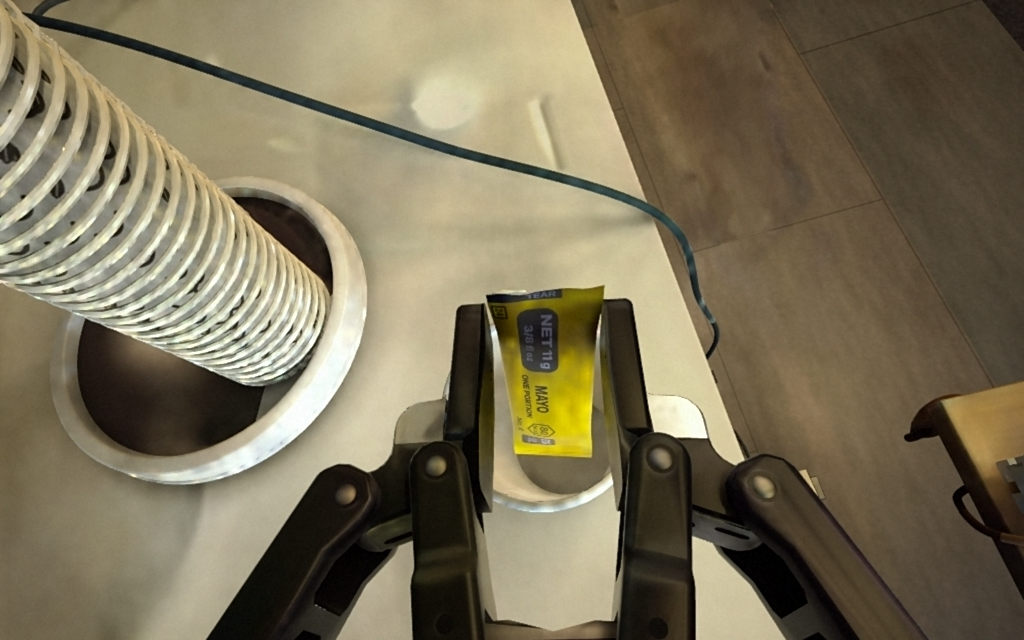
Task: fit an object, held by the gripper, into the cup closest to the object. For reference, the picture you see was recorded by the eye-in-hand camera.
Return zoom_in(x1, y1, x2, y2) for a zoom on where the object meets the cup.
zoom_in(370, 170, 840, 640)
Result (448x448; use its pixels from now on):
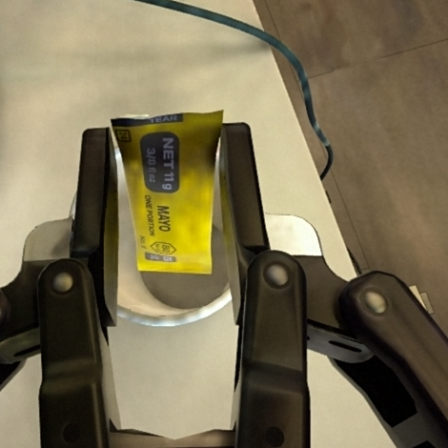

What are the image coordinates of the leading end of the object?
(174, 271)

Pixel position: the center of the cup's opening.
(162, 221)

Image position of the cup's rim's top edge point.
(160, 138)

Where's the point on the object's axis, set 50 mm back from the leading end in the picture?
(171, 209)

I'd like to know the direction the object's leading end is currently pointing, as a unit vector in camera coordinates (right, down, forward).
[0.08, 0.60, 0.80]

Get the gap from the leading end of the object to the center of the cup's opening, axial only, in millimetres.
18 mm

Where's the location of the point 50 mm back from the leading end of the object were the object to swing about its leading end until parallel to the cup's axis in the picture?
(156, 247)

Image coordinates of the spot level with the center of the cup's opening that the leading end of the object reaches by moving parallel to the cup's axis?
(179, 277)

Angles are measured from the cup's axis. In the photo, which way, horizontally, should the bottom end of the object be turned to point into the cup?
Right

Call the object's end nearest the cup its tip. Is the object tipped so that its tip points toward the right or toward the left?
Its tip points toward the left.

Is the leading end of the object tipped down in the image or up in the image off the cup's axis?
Down

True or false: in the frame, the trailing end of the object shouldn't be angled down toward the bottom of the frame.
False

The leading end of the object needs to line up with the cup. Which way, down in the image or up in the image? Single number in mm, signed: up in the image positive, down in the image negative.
+25

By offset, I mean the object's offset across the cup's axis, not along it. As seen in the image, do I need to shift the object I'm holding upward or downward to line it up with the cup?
upward
